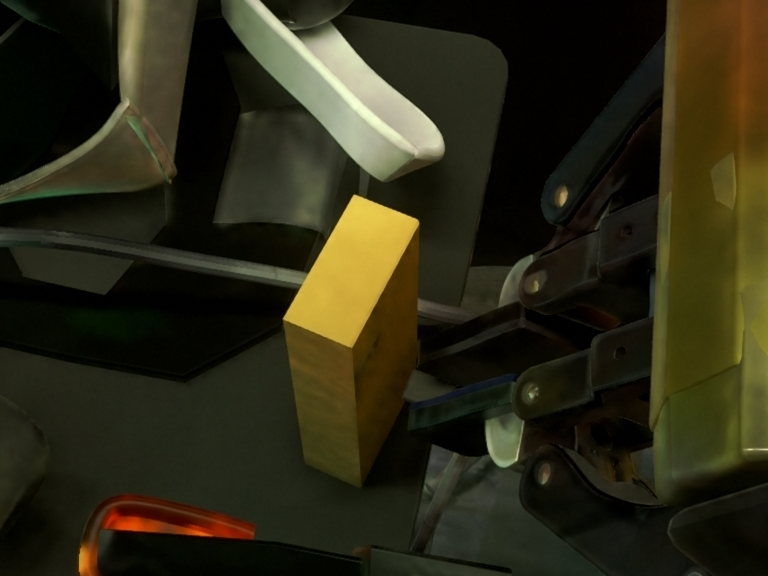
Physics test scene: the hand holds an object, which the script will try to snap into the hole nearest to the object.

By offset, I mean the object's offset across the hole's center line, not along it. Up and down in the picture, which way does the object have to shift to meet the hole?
Up
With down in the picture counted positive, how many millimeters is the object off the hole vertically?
3 mm
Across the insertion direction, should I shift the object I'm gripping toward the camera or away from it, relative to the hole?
I should shift it toward the camera.
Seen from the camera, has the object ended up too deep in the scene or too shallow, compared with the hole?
Too deep
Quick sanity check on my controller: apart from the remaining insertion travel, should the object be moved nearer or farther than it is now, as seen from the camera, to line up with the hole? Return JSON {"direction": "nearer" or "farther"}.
{"direction": "nearer"}
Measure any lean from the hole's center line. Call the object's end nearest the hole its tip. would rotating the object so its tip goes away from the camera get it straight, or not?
yes
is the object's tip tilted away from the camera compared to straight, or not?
no
